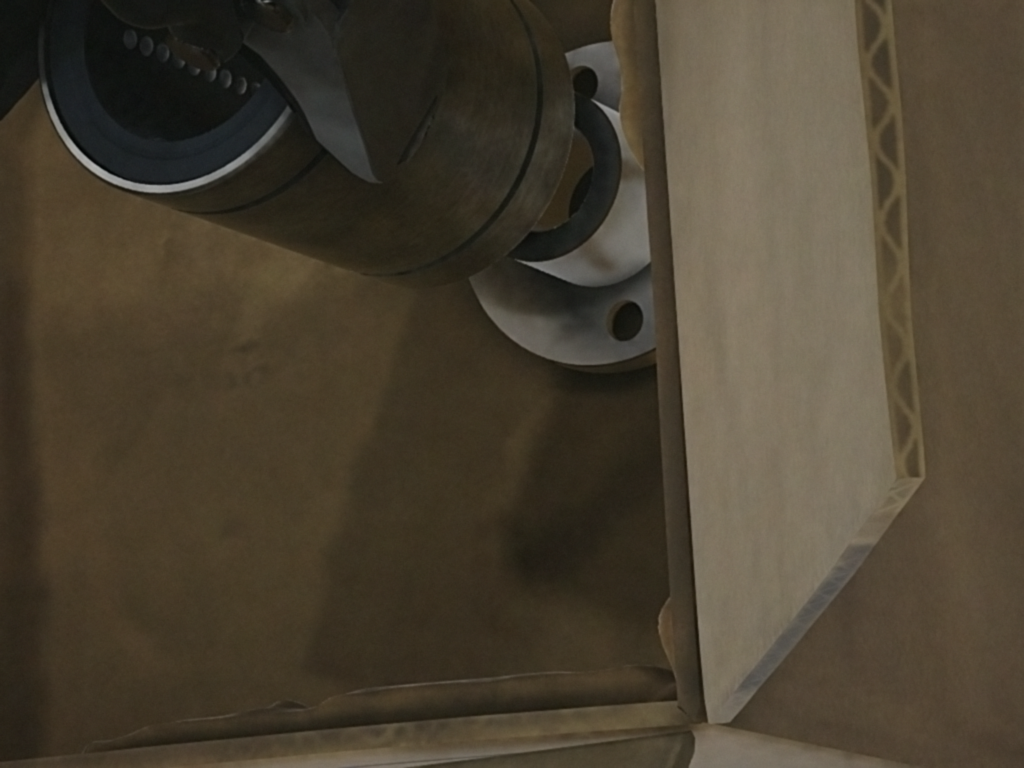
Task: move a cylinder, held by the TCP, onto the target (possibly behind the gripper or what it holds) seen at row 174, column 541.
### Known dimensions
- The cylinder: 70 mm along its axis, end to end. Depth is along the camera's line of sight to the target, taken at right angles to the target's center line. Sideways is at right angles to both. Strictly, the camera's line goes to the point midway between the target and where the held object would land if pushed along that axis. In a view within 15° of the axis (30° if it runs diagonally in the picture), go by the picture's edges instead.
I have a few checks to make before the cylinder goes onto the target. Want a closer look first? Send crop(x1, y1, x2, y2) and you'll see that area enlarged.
crop(120, 0, 690, 570)
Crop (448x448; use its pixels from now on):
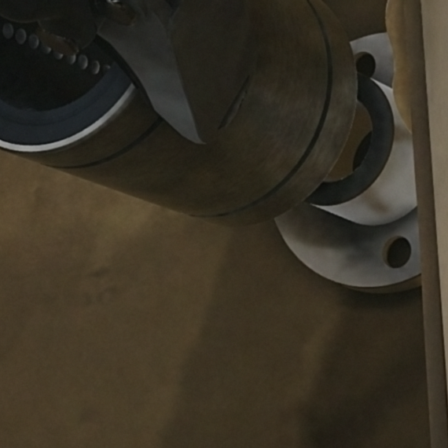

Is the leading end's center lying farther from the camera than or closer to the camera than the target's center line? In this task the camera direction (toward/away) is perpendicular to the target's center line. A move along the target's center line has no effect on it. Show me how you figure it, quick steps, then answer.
Leading end at [248, 102], target at [331, 137]
Gap along the axis ≈ 10.2 mm
Pushed straight on, it lands at [273, 114]
Its miss has a component of 62.2 px farther from the camera
Scale that way ≈ 4.11 px/mm
Offset = 62.2 / 4.11 = 15.1 mm
Answer: farther

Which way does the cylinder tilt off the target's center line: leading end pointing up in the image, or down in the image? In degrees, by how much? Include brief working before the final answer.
Leading end at [248, 102]
10 mm back along its center line: [222, 91]
If it were straight, that would be at [222, 90]
The difference has a component of 0.6 px down in the image
At about 5.03 px/mm, that's 0.6 / 5.03 = 0.1 mm
Its tail end leans asin(0.1 / 10) = 1° that way, so its leading end points up in the image
Answer: up, 1°
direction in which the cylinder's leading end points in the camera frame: [0.50, 0.16, 0.85]
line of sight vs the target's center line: 33°
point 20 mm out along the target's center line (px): [281, 114]
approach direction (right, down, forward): [0.50, 0.17, 0.85]
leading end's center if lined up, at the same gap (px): [306, 125]
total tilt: 1°
